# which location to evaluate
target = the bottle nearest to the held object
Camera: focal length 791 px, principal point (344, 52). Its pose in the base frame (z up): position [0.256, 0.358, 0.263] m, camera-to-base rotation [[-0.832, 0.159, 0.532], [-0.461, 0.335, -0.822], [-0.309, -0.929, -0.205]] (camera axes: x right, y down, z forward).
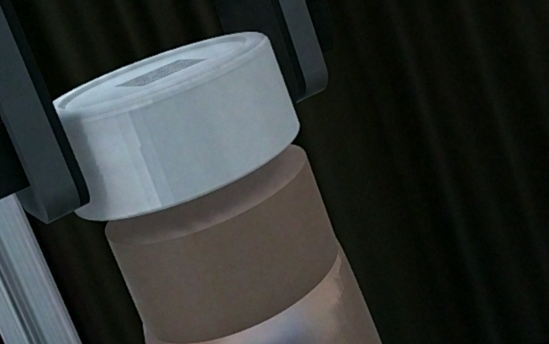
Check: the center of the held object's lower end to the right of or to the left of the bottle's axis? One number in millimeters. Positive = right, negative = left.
-1.2
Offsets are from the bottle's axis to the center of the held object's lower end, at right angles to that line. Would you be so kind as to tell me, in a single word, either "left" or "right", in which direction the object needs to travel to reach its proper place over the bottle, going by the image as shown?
right
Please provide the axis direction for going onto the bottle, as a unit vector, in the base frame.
[0.00, 0.00, -1.00]
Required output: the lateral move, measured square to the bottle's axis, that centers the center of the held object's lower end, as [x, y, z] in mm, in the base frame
[-3.0, 1.1, 0.0]
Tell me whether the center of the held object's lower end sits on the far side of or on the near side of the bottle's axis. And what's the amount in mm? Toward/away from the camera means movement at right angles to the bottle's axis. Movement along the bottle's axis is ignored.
Far side, 2.9 mm
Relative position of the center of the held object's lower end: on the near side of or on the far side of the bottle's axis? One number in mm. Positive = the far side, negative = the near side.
2.9
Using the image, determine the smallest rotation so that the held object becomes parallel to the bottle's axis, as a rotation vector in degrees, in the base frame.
[-1, 0, 0]
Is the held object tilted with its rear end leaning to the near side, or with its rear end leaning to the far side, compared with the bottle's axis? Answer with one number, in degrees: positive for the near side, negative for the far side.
-0.4
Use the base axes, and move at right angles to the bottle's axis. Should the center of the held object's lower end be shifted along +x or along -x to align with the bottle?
-x
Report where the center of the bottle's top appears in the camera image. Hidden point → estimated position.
(207, 188)
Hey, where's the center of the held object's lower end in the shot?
(189, 163)
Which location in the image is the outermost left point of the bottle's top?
(103, 231)
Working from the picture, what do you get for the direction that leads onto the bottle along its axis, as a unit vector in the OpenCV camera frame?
[0.31, 0.93, 0.21]
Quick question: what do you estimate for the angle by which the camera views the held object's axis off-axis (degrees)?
74.9°
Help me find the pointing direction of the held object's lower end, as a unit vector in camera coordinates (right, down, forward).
[0.30, 0.93, 0.20]
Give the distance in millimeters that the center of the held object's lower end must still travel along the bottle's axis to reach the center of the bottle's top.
4.6 mm
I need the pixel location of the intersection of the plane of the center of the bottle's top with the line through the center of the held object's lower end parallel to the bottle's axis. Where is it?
(198, 186)
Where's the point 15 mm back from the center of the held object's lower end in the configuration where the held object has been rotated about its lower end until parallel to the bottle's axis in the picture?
(159, 86)
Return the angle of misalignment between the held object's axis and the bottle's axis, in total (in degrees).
0.7°
